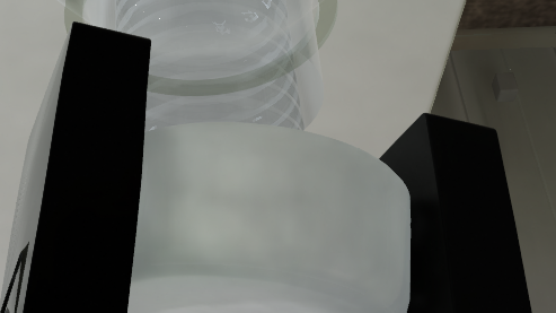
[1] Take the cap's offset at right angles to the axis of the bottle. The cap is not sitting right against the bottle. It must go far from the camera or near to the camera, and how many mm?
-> Near to the camera, by 2.5 mm.
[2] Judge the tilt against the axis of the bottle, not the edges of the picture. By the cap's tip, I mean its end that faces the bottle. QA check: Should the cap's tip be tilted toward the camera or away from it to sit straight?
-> The tip should be tilted 7° away from the camera.
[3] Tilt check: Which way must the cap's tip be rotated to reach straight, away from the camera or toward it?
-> The tip must be rotated 7° away from the camera.
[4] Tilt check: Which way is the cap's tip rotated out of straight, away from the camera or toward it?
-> The tip is rotated 7° toward the camera.
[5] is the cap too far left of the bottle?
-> no
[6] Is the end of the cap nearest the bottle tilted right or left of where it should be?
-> right
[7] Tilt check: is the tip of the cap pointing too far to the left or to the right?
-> right
